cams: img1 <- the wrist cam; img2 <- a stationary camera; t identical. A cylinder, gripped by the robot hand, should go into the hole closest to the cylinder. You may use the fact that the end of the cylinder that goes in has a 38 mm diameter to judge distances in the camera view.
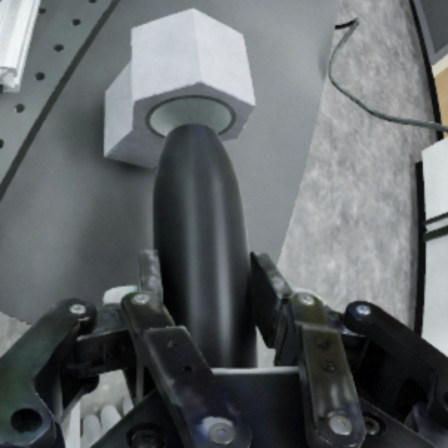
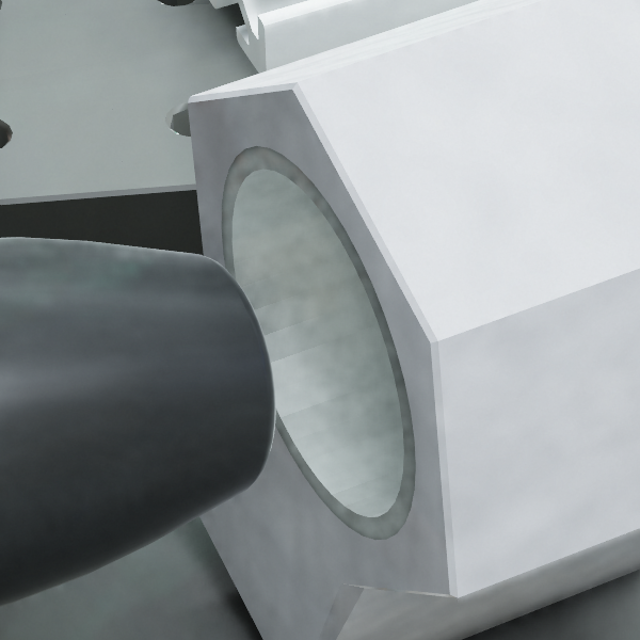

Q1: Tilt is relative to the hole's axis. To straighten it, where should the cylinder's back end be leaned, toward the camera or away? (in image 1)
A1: It should be leaned away from the camera.
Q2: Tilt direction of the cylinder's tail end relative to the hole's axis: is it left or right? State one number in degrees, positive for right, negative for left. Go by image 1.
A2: 1
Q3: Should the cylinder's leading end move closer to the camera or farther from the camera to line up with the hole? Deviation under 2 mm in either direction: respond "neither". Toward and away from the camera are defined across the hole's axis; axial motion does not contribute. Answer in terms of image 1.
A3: neither
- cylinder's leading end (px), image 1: (191,138)
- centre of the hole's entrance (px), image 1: (190,120)
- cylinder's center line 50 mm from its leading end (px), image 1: (200,234)
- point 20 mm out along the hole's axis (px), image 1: (193,157)
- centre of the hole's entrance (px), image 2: (316,344)
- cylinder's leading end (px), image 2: (229,370)
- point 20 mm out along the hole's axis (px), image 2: (144,405)
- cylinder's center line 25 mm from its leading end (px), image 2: (8,415)
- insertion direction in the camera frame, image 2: [0.86, -0.31, 0.41]
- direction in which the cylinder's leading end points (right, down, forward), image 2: [0.86, -0.17, 0.49]
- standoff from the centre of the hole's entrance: 10 mm
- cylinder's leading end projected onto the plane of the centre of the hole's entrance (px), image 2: (314,340)
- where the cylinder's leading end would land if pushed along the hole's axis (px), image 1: (190,120)
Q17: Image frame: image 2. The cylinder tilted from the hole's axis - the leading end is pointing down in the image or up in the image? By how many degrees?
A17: down, 8°
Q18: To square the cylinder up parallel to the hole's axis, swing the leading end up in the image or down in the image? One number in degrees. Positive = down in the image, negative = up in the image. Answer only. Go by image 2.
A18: -8
